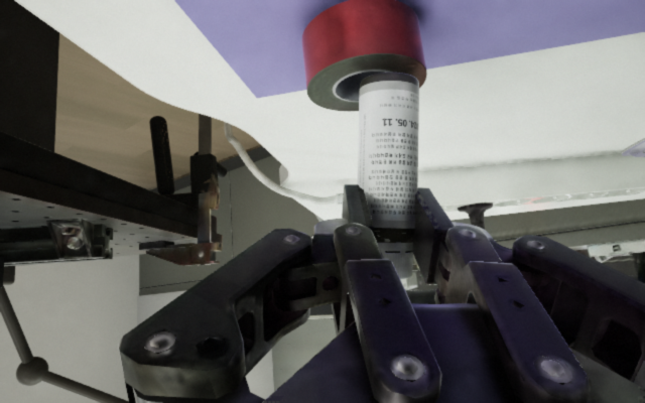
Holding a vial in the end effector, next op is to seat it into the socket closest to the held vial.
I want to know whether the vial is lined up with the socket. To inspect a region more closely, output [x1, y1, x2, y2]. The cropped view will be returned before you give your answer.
[170, 0, 540, 370]
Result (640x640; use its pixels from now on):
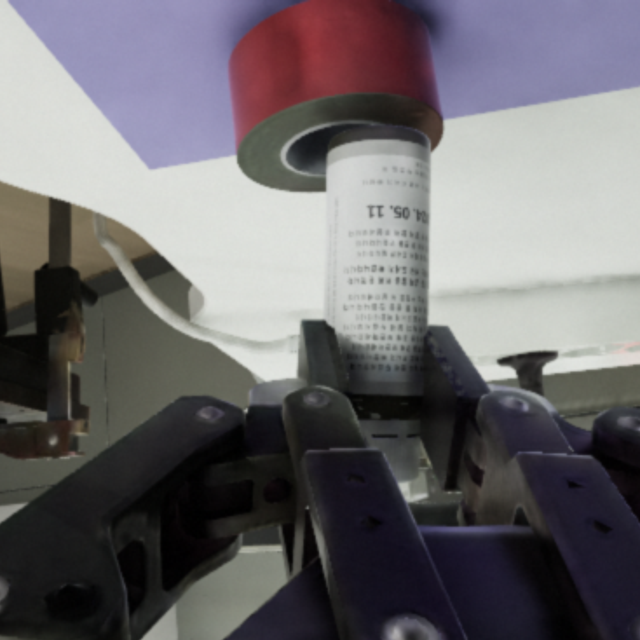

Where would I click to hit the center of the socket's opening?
(339, 150)

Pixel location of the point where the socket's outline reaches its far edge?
(343, 172)

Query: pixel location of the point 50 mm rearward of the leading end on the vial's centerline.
(374, 354)

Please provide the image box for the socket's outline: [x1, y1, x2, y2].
[286, 123, 392, 174]

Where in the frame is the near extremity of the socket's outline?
(335, 125)

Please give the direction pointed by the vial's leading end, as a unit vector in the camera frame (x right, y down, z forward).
[0.03, -1.00, 0.04]

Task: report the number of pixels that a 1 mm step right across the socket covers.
4.0

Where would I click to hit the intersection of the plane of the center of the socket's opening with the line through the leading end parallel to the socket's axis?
(376, 123)

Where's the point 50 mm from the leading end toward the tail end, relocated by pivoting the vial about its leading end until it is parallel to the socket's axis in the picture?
(406, 349)

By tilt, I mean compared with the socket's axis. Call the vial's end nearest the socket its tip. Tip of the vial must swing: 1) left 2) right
1

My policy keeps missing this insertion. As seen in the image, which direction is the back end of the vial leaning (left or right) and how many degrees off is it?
Left, 8 degrees

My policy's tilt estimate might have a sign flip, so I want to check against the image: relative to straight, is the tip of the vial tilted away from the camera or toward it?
The tip is tilted toward the camera.

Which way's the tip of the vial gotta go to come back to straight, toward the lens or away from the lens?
Away

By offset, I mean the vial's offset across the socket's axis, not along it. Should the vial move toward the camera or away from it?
away

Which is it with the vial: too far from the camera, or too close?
Too close to the camera, 10.8 mm.
